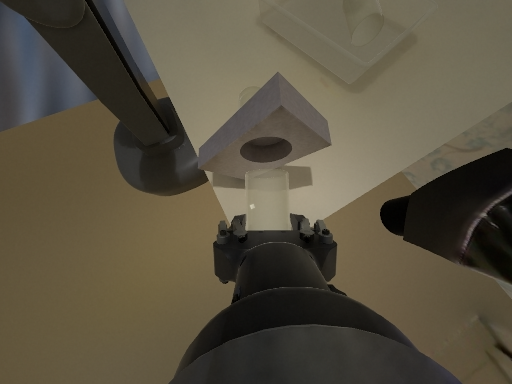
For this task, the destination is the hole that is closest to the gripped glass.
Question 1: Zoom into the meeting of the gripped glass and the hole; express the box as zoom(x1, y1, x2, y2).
zoom(160, 90, 310, 240)
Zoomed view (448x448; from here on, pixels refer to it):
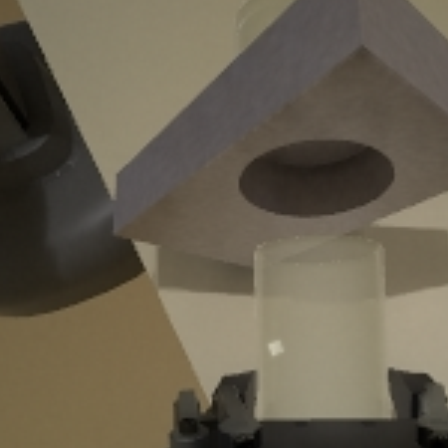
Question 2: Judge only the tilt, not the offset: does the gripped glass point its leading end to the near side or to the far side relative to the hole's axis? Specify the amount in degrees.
near side, 7°
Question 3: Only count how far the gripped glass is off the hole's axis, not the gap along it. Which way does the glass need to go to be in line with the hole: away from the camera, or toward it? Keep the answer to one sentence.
It needs to go toward the camera.
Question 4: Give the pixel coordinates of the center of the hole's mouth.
(316, 184)
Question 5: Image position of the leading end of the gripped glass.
(318, 251)
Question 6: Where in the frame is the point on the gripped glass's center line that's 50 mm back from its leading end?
(320, 353)
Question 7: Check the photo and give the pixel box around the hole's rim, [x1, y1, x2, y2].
[238, 139, 394, 216]
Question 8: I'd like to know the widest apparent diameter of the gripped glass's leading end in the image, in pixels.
129 px
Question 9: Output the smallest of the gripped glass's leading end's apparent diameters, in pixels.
29 px
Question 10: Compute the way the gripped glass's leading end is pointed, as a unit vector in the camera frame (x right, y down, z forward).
[-0.02, -0.99, 0.11]
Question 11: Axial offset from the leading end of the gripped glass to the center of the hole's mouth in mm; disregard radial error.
18 mm
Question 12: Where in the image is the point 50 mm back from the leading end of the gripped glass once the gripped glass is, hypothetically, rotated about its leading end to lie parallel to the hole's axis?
(324, 352)
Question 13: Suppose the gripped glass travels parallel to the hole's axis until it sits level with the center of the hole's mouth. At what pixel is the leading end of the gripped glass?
(315, 216)
